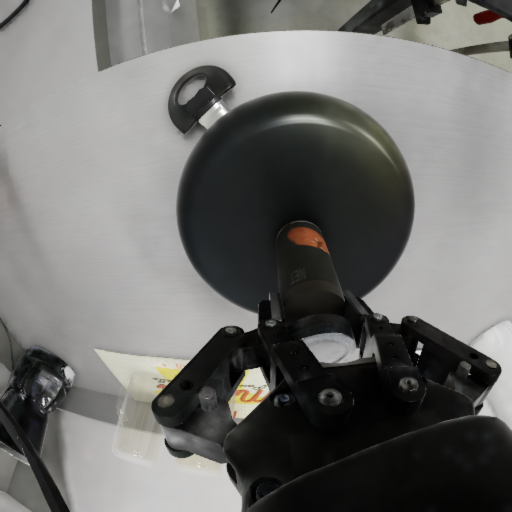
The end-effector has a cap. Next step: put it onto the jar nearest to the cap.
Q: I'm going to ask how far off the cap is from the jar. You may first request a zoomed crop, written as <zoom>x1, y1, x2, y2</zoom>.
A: <zoom>260, 270, 370, 380</zoom>
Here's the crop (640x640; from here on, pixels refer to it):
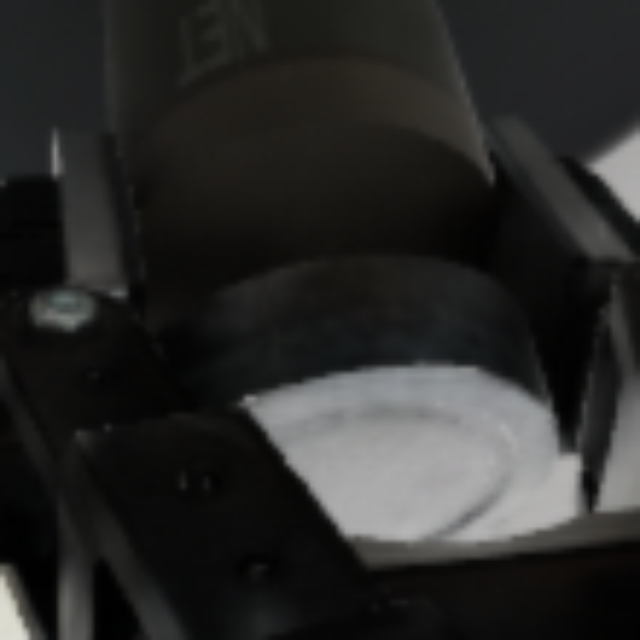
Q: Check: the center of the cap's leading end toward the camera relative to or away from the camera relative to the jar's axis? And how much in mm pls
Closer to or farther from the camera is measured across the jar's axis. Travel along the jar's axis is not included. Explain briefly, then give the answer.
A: Leading end at [327, 382], jar at [315, 272]
Gap along the axis ≈ 11.6 mm
Pushed straight on, it lands at [311, 295]
Its miss has a component of 22.2 px away from the camera
Scale that way ≈ 6.55 px/mm
Offset = 22.2 / 6.55 = 3.4 mm
Answer: 3.4 mm away
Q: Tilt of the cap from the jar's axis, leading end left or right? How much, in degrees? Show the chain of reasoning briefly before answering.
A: Leading end at [327, 382]
10 mm back along its center line: [343, 469]
If it were straight, that would be at [340, 463]
The difference has a component of 1.5 px right
At about 10.75 px/mm, that's 1.5 / 10.75 = 0.1 mm
Its back end leans asin(0.1 / 10) = 1° that way, so its leading end points left
Answer: 1 degree left
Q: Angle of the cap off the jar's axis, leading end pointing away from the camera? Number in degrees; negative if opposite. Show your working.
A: If it were straight, the cap would be seen about 51° from end-on
It's seen about 58° from end-on
Its back end leans 58 - 51 = 7° away from the camera, so its leading end points toward the camera
Answer: -7
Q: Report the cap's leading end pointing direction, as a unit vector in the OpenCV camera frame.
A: [-0.02, -0.64, 0.77]
